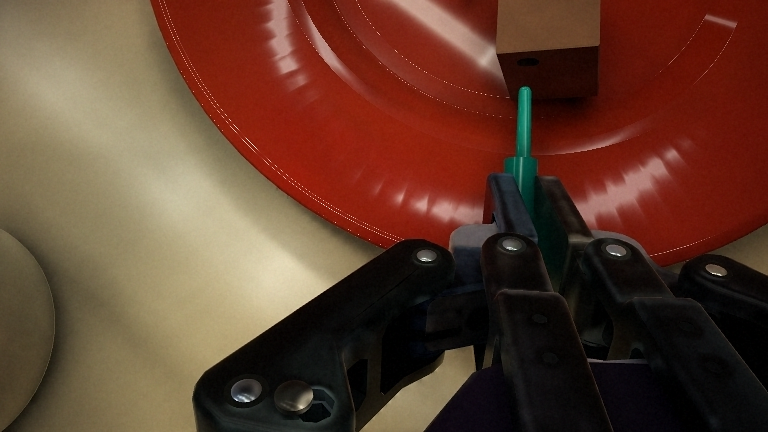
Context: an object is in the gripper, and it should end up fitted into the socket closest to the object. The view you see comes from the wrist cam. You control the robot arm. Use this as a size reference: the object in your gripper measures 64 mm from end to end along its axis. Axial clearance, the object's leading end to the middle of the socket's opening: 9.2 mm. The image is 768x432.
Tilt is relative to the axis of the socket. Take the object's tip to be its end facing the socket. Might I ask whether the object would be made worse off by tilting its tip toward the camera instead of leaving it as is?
Yes
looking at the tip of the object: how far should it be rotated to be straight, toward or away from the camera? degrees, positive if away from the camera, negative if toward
+6°
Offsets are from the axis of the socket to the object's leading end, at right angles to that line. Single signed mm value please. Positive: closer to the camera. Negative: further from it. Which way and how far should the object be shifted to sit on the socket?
-2
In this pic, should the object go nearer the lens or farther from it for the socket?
Farther
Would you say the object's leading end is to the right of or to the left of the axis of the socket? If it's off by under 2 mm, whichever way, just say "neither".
neither
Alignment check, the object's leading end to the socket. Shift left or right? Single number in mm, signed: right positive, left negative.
1
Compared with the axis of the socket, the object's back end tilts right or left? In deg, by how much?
right, 1°
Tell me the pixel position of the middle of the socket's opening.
(528, 62)
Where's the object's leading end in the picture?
(525, 87)
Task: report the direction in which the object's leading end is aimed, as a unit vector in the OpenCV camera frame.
[0.05, -0.99, 0.11]
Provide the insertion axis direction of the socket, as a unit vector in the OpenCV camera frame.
[0.09, -0.98, 0.20]
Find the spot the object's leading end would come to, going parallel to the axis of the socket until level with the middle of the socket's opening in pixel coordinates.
(526, 58)
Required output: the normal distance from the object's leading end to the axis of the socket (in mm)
2 mm
